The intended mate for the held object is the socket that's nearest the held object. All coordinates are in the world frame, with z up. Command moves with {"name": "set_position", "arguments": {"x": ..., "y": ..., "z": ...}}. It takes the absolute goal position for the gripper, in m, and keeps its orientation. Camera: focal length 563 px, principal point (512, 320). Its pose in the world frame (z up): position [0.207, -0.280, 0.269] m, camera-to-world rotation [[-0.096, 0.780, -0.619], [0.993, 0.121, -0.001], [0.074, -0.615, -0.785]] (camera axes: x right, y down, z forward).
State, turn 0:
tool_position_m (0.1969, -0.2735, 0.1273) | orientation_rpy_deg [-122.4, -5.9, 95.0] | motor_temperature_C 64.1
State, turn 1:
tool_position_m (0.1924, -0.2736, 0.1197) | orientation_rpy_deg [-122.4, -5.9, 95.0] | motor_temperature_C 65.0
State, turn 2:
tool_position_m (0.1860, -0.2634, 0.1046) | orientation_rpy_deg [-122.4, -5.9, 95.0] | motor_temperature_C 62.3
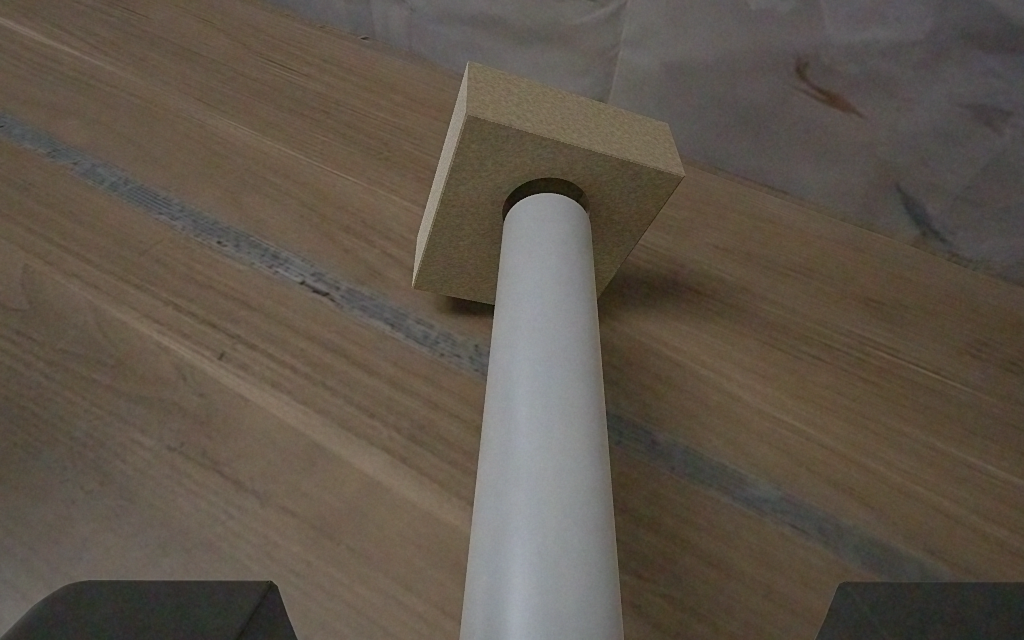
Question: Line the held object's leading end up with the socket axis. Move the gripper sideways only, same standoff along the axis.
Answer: {"name": "set_position", "arguments": {"x": 0.1860, "y": -0.2630, "z": 0.1043}}
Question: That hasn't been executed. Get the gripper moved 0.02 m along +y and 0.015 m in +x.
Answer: {"name": "set_position", "arguments": {"x": 0.2010, "y": -0.2434, "z": 0.1046}}
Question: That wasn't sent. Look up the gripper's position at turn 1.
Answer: (0.1924, -0.2736, 0.1197)
